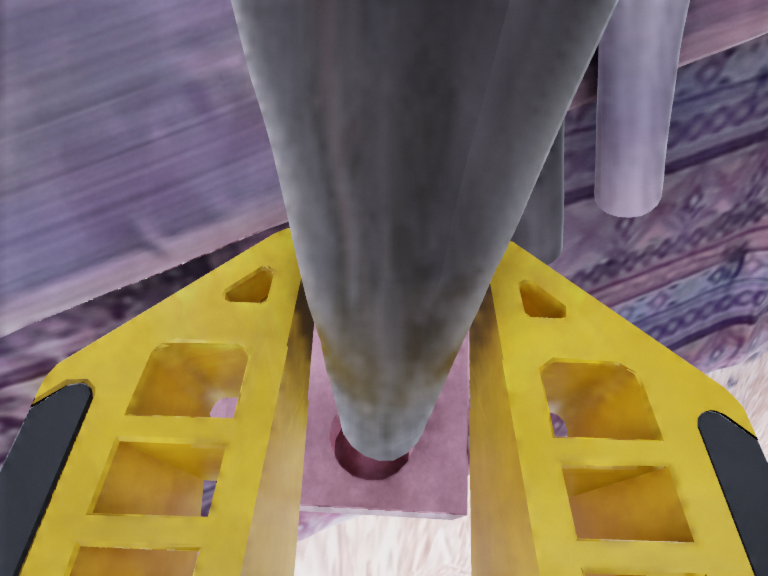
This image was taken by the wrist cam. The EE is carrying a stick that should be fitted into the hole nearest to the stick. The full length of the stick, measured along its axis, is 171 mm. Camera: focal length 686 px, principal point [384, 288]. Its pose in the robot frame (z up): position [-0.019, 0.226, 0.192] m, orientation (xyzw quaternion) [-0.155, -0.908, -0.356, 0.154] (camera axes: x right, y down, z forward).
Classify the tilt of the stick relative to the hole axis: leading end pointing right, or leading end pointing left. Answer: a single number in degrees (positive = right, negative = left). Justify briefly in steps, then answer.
Leading end at [382, 417]
50 mm back along its center line: [386, 372]
If it were straight, that would be at [388, 371]
The difference has a component of 1.6 px left
At about 5.25 px/mm, that's 1.6 / 5.25 = 0.3 mm
Its back end leans asin(0.3 / 50) = 0° that way
=> 0
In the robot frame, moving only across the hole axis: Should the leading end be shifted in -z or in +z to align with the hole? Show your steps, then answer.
Move right ≈ -2.6 mm, along [-0.90, 0.19, 0.38]
Move down in the image ≈ 2.7 mm, along [0.43, 0.41, 0.81]
z: -2.6 × 0.38 + 2.7 × 0.81 = 1.2 mm
=> +z
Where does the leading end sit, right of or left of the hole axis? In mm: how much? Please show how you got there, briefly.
Leading end at [382, 417], hole at [372, 436]
Gap along the axis ≈ 13.6 mm
Pushed straight in, it lands at [381, 426]
Its miss has a component of 9.4 px right
Scale that way ≈ 3.62 px/mm
Offset = 9.4 / 3.62 = 2.6 mm
=> 2.6 mm right
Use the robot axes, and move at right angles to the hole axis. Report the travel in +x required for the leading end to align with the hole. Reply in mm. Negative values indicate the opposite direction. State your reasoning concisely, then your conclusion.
Move right ≈ -2.6 mm, along [-0.90, 0.19, 0.38]
Move down in the image ≈ 2.7 mm, along [0.43, 0.41, 0.81]
x: -2.6 × -0.9 + 2.7 × 0.43 = 3.5 mm
=> 3.5
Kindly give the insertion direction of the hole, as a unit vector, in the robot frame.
[0.00, 0.89, -0.45]
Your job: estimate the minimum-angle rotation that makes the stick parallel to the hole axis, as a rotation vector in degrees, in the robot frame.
[0, 0, 0]
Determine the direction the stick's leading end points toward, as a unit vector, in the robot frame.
[-0.01, 0.89, -0.45]
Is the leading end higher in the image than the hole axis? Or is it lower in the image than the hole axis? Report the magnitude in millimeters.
2.7 mm higher
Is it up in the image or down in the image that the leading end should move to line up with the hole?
Down
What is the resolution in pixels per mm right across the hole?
3.6
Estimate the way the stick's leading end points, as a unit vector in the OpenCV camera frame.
[-0.02, 0.35, 0.94]
